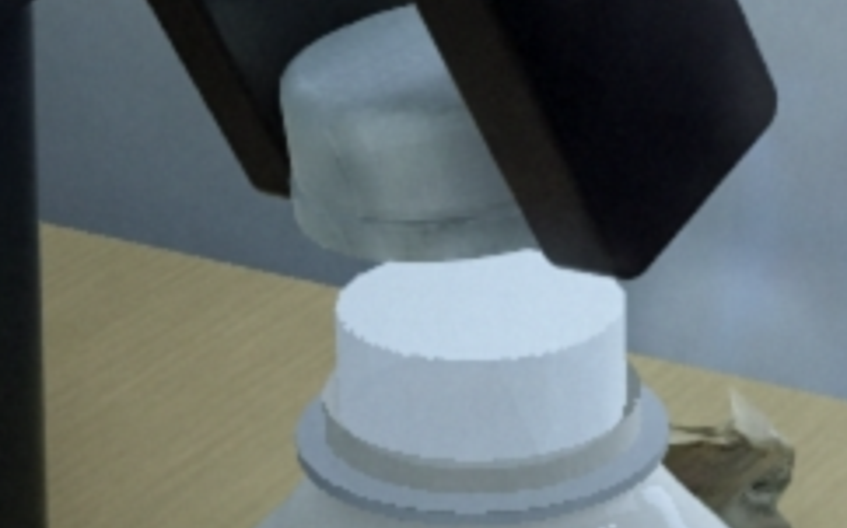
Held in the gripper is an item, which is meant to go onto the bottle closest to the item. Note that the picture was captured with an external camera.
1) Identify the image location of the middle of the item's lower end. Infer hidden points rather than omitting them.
[481, 187]
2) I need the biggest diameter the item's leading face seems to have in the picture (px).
370
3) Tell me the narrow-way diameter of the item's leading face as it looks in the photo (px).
135
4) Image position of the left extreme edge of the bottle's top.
[334, 303]
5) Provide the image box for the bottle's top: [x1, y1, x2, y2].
[335, 244, 624, 360]
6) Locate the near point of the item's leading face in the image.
[482, 259]
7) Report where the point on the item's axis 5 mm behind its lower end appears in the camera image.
[470, 127]
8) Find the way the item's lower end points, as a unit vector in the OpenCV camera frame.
[0.09, 0.91, 0.41]
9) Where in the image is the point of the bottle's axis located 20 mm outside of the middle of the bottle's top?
[477, 55]
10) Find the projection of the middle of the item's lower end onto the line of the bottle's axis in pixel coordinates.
[480, 195]
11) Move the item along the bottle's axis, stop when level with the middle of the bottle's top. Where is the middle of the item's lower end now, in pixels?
[483, 290]
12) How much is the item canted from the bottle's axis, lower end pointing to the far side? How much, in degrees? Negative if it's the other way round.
0
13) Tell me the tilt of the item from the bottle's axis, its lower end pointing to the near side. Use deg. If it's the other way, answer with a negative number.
0
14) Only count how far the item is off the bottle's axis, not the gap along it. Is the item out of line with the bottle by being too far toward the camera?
No
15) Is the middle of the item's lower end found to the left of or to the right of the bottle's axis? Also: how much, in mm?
0.1 mm right
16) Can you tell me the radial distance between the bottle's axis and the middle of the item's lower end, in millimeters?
1.8
